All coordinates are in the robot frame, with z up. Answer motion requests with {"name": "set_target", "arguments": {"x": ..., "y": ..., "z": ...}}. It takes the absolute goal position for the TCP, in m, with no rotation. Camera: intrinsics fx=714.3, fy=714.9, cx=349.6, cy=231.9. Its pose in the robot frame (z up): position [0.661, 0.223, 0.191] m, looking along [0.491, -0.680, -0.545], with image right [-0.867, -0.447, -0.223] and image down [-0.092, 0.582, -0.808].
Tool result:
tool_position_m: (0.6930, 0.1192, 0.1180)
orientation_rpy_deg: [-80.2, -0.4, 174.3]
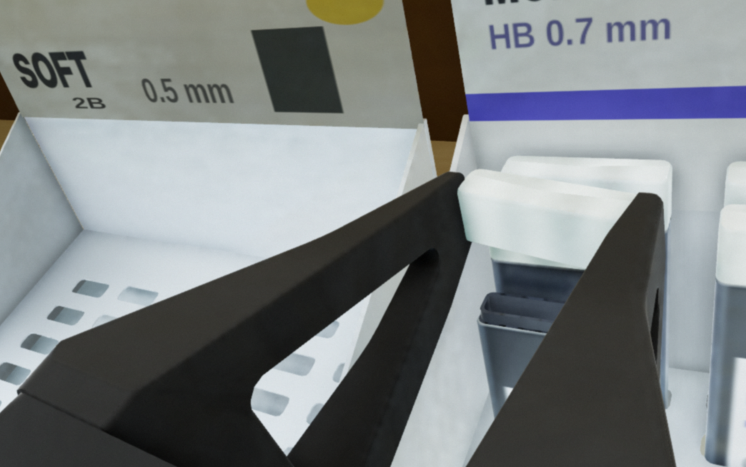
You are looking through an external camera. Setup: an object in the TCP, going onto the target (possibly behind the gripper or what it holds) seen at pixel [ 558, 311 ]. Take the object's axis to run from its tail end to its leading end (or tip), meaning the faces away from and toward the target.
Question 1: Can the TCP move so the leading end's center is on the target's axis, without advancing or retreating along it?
{"name": "set_target", "arguments": {"x": 0.6924, "y": 0.1192, "z": 0.1180}}
